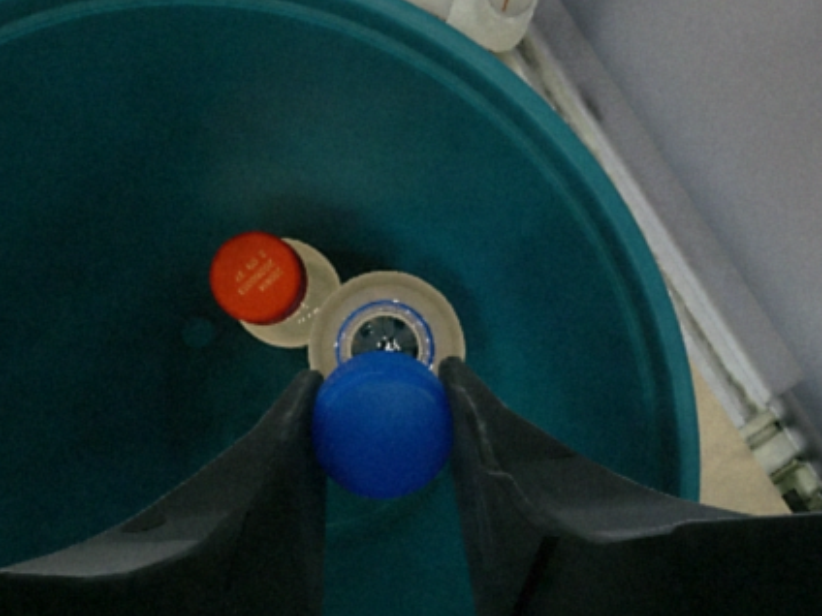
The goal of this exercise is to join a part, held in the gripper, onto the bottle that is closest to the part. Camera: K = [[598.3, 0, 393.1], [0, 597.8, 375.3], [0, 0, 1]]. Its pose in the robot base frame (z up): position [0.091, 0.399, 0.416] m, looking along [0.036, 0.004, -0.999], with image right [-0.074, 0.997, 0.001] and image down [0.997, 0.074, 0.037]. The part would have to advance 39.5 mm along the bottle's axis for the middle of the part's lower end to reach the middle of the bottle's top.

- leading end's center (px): (382, 416)
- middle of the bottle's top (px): (384, 349)
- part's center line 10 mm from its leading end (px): (383, 431)
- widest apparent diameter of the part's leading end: 135 px
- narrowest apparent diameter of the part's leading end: 127 px
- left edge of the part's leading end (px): (314, 416)
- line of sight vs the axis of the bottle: 1 degree
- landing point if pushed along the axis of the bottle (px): (384, 402)
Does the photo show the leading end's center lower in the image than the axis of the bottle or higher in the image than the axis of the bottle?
lower
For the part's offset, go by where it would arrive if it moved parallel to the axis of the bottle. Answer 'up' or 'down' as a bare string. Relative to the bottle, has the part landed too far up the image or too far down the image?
down
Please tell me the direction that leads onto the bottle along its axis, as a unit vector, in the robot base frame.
[0.00, 0.00, -1.00]
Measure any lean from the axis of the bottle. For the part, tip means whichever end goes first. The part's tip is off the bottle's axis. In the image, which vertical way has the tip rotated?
Up
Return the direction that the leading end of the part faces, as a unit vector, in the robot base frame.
[-0.23, -0.05, -0.97]
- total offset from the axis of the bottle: 15.4 mm
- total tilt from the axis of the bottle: 14 degrees
